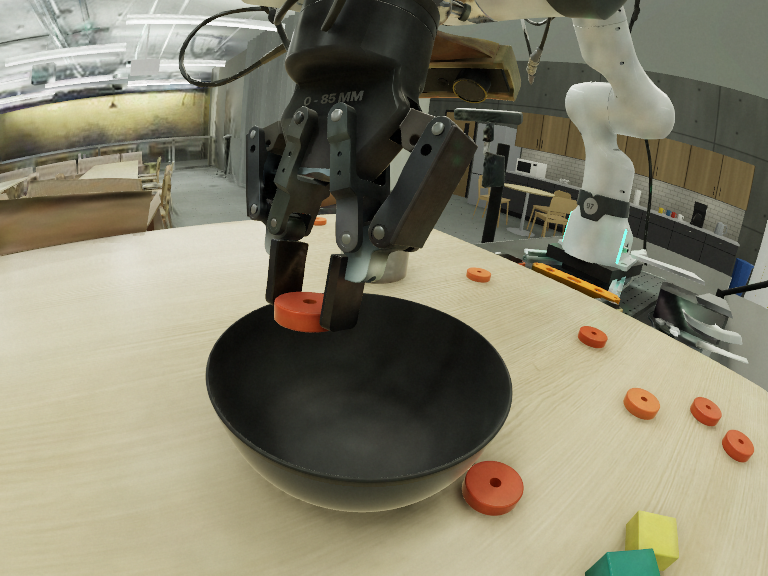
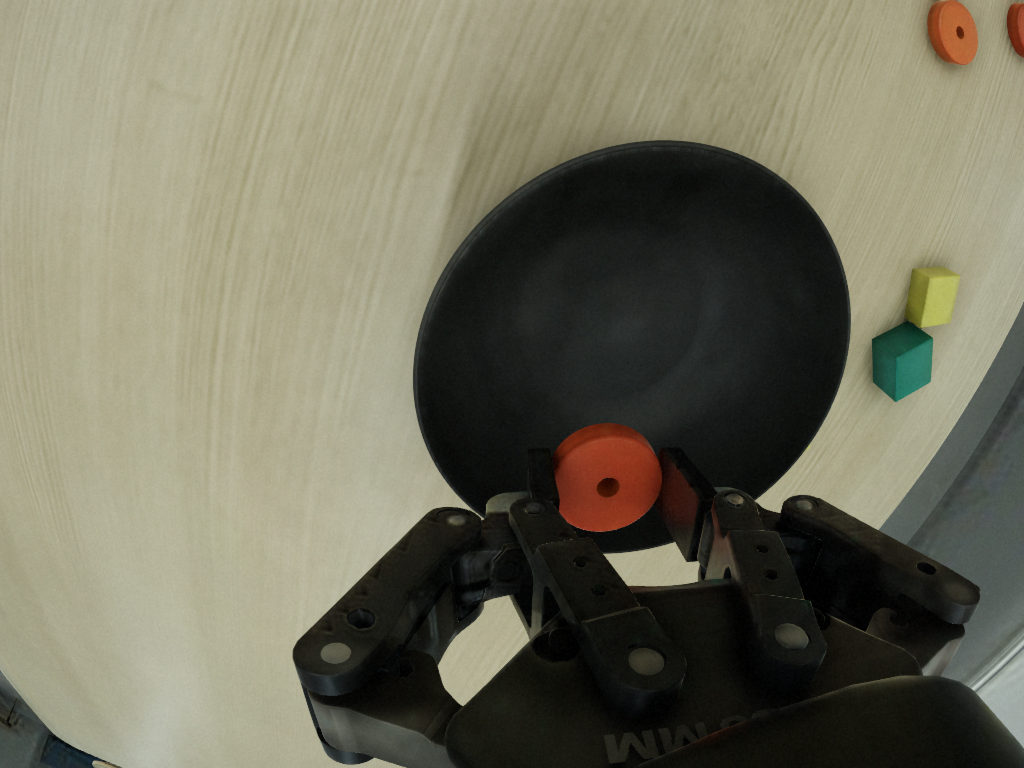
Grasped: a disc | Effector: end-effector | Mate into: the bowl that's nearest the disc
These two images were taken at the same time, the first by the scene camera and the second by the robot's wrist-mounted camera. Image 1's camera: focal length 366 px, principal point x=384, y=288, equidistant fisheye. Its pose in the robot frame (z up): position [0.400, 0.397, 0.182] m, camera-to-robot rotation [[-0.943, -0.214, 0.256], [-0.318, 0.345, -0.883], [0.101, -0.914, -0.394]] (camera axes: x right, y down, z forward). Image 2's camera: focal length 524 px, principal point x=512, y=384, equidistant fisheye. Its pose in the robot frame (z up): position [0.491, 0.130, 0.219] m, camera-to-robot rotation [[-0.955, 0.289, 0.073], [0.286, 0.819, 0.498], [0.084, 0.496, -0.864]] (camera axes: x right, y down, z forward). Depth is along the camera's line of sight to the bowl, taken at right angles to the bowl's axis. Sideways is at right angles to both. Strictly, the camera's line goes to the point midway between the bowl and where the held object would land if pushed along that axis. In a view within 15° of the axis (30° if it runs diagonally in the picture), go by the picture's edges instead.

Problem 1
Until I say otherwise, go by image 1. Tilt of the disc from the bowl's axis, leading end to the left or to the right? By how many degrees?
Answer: left, 2°
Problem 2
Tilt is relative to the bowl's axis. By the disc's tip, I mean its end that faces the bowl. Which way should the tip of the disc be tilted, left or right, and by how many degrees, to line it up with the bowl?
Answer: Right, 2 degrees
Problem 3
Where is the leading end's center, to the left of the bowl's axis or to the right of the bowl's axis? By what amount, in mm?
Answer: left, 29.9 mm
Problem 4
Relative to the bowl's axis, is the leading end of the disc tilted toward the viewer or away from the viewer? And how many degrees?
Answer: toward, 8°
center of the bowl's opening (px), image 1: x=361, y=355
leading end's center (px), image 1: x=308, y=319
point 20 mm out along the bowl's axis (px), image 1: x=364, y=324
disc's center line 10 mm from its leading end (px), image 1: x=309, y=301
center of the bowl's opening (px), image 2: x=658, y=389
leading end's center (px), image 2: x=601, y=470
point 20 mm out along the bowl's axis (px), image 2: x=677, y=421
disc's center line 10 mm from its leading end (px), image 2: x=607, y=487
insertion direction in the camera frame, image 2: [-0.08, -0.50, 0.86]
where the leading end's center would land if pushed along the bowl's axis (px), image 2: x=589, y=436
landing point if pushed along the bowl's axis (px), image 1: x=308, y=351
